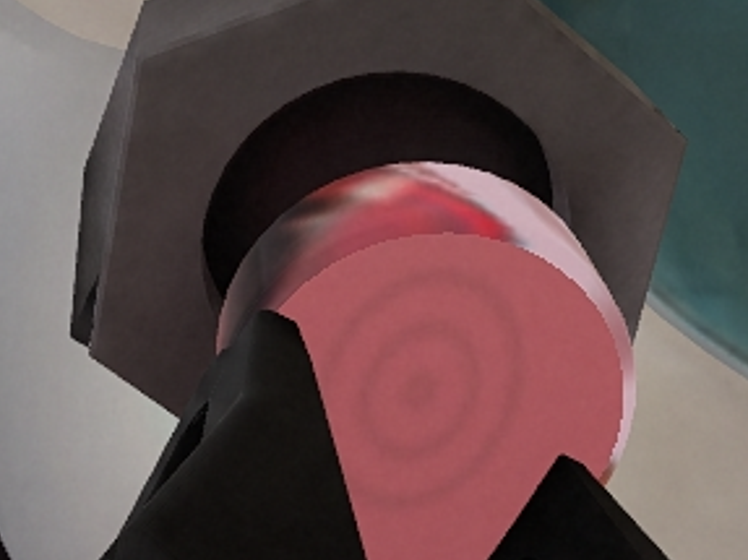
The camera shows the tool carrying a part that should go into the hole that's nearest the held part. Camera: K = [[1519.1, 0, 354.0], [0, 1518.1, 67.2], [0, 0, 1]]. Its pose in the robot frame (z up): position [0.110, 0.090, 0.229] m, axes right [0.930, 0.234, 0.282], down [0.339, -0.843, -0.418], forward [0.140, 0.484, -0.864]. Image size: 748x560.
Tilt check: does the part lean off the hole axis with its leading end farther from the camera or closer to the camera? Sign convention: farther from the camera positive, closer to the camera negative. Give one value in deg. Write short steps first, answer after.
Leading end at x=410, y=338
10 mm back along its center line: x=422, y=377
If it were straight, that would be at x=422, y=377
The difference has a component of 0.3 px farther from the camera
At about 7.69 px/mm, that's 0.3 / 7.69 = 0.0 mm
Its tail end leans asin(0.0 / 10) = 0° that way
Answer: 0

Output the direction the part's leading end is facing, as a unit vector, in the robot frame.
[-0.06, 0.68, -0.73]

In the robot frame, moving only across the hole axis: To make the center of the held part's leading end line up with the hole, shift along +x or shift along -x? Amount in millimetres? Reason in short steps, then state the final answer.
Move right ≈ 0.6 mm, along [0.79, 0.48, 0.38]
Move farther from the camera ≈ -6.4 mm, along [0.61, -0.56, -0.57]
x: 0.6 × 0.79 + -6.4 × 0.61 = -3.4 mm
Answer: -x, 3.4 mm

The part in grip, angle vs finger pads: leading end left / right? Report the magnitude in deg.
0°

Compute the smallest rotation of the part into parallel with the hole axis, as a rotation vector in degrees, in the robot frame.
[0, 0, 0]

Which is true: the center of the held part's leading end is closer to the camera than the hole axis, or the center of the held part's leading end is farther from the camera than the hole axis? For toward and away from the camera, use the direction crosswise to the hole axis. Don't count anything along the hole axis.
Farther

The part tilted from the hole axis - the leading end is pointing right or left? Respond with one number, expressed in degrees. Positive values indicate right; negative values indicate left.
0
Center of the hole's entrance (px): x=388, y=250
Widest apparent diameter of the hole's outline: 374 px
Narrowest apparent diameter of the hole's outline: 340 px
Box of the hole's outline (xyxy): [201, 71, 571, 416]
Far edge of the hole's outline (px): x=436, y=407
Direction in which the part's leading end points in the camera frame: [-0.10, -0.29, 0.95]
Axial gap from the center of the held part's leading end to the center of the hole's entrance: 12.3 mm
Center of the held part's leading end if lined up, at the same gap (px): x=401, y=290
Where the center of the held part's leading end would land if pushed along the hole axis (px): x=397, y=294
